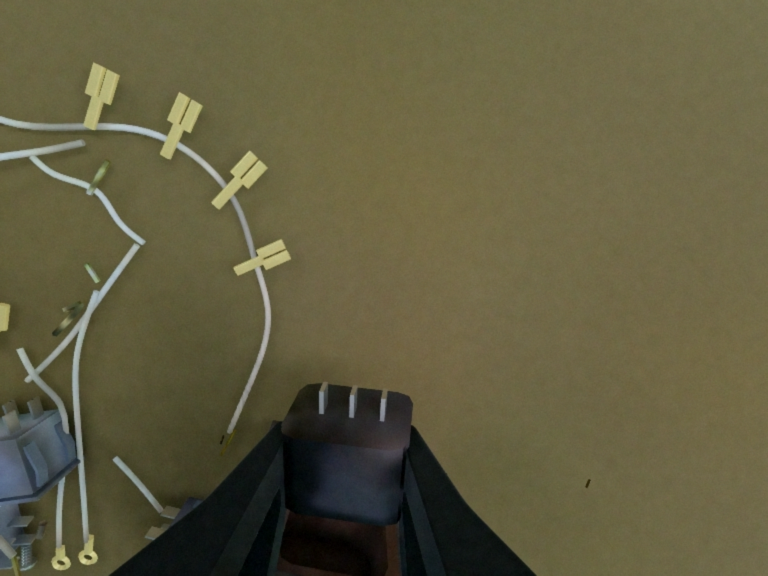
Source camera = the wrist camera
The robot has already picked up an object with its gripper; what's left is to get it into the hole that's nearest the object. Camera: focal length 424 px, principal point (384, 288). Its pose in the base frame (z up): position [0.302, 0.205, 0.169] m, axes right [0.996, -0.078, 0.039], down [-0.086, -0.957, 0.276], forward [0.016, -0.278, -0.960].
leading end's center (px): (348, 483)
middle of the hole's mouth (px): (335, 534)
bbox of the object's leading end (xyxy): [278, 447, 408, 529]
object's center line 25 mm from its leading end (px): (350, 399)
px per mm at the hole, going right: 3.5
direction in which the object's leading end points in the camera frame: [-0.05, 0.93, 0.35]
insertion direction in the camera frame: [-0.29, 0.92, 0.25]
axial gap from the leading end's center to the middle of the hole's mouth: 27.3 mm
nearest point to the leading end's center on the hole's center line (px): (361, 457)
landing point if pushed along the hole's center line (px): (320, 566)
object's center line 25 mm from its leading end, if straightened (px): (377, 397)

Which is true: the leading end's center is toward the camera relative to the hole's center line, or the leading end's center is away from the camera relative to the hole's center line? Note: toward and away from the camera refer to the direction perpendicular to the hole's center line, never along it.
toward

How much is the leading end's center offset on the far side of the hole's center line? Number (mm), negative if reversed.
-11.5

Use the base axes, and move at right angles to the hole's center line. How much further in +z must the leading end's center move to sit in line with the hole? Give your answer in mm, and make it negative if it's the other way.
-11.1

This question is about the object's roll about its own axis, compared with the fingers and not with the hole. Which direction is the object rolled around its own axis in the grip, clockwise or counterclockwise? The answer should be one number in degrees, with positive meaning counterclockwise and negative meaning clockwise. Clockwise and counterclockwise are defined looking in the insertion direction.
-8.6

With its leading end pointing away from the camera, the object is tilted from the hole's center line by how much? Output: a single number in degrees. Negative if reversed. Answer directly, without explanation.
7.6

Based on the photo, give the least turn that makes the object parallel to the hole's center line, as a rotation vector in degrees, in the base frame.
[-4, 2, -14]

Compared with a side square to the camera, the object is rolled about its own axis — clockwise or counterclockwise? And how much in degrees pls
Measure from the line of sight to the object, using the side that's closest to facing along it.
clockwise, 10.0 degrees

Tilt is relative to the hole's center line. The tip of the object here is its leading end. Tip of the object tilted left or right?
Right

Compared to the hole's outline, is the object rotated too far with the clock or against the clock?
with

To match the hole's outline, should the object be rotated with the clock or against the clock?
against

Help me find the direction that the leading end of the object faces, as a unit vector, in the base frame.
[-0.13, -0.99, -0.08]
